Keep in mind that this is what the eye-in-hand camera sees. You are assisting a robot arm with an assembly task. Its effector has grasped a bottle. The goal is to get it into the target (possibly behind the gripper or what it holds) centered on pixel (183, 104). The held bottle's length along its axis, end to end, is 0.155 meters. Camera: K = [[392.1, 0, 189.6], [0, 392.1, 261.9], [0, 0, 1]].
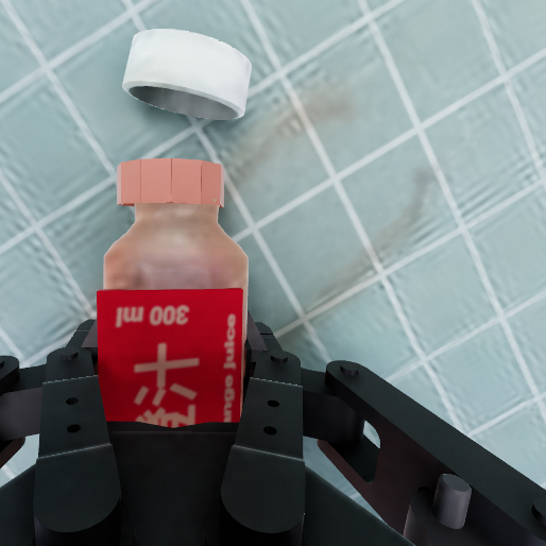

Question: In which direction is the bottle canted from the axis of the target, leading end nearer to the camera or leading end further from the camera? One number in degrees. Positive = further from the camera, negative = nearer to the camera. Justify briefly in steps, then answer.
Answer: If it were straight, the bottle would be seen about 88° from end-on
It's seen about 81° from end-on
Its back end leans 88 - 81 = 7° nearer to the camera, so its leading end points further from the camera
Answer: +7

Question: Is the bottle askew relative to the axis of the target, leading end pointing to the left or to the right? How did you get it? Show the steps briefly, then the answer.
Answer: Leading end at [171, 167]
50 mm back along its center line: [169, 312]
If it were straight, that would be at [144, 306]
The difference has a component of 24.9 px to the right
At about 2.81 px/mm, that's 24.9 / 2.81 = 8.9 mm
Its back end leans asin(8.9 / 50) = 10° that way, so its leading end points to the left
Answer: Left

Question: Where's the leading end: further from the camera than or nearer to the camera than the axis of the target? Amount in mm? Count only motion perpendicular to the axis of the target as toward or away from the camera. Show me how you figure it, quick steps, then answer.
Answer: Leading end at [171, 167], target at [183, 104]
Gap along the axis ≈ 21.8 mm
Pushed straight in, it lands at [183, 101]
Its miss has a component of 3.1 px nearer to the camera
Scale that way ≈ 0.61 px/mm
Offset = 3.1 / 0.61 = 5.1 mm
Answer: 5.1 mm nearer
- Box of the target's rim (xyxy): [129, 85, 236, 118]
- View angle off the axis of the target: 79°
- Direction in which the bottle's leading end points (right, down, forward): [0.02, -1.00, -0.09]
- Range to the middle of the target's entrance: 14.5 cm
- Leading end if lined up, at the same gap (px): [171, 168]
